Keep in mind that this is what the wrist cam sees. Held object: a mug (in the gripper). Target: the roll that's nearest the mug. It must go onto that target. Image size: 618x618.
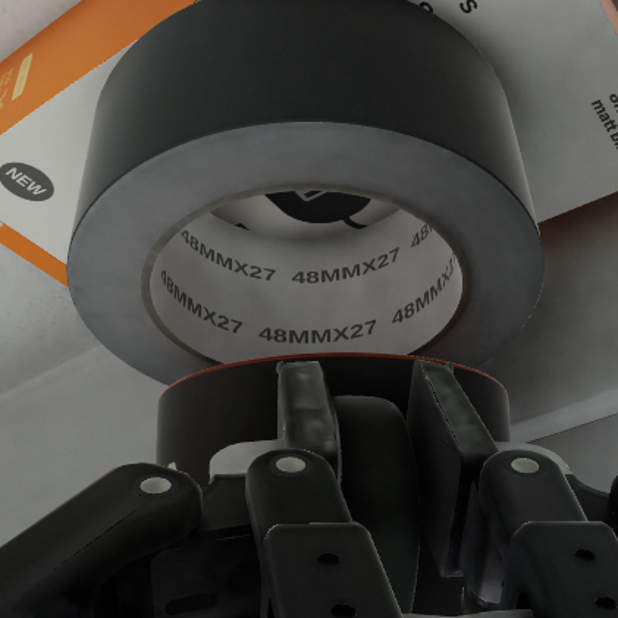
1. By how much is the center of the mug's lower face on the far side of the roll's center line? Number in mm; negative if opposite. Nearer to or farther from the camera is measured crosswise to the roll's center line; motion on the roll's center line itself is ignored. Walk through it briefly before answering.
Leading end at x=333, y=405, roll at x=306, y=296
Gap along the axis ≈ 18.9 mm
Pushed straight on, it lands at x=331, y=342
Its miss has a component of 46.0 px away from the camera
Scale that way ≈ 2.25 px/mm
Offset = 46.0 / 2.25 = 20.4 mm
So: 20.4

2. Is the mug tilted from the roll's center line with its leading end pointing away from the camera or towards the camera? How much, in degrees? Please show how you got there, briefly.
If it were straight, the mug would be seen about 61° from end-on
It's seen about 75° from end-on
Its tail end leans 75 - 61 = 14° away from the camera, so its leading end points towards the camera
So: Towards, 14°

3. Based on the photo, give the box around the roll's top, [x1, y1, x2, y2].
[67, 120, 545, 412]

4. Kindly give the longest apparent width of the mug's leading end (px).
349 px

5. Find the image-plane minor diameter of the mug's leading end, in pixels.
93 px

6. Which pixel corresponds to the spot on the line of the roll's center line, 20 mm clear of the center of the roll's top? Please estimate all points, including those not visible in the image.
x=307, y=366

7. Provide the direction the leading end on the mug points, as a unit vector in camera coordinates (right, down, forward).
[0.02, -0.96, 0.29]

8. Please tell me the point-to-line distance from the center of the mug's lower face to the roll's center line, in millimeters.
21.4 mm
